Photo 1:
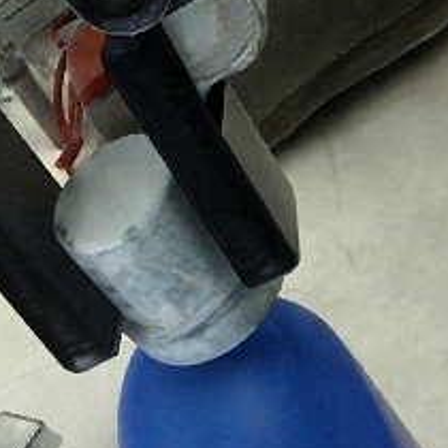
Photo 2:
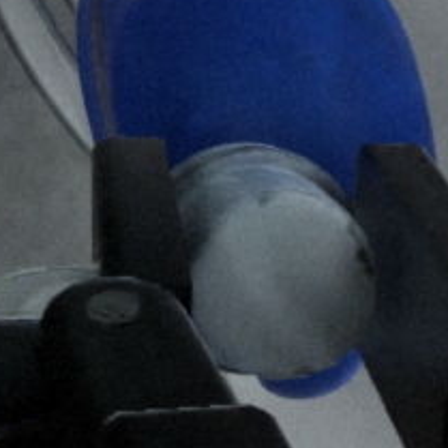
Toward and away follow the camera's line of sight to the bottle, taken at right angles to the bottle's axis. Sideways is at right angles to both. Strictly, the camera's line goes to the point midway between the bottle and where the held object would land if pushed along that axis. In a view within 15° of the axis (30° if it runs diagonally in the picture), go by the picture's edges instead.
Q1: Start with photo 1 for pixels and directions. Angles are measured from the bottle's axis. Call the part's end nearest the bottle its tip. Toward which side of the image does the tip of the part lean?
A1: Right
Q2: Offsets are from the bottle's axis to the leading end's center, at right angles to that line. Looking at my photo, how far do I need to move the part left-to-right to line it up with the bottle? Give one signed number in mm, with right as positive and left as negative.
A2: -8.1 mm
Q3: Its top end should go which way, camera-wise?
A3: Away from the camera.
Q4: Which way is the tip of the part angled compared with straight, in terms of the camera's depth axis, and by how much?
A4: Away from the camera, 5°
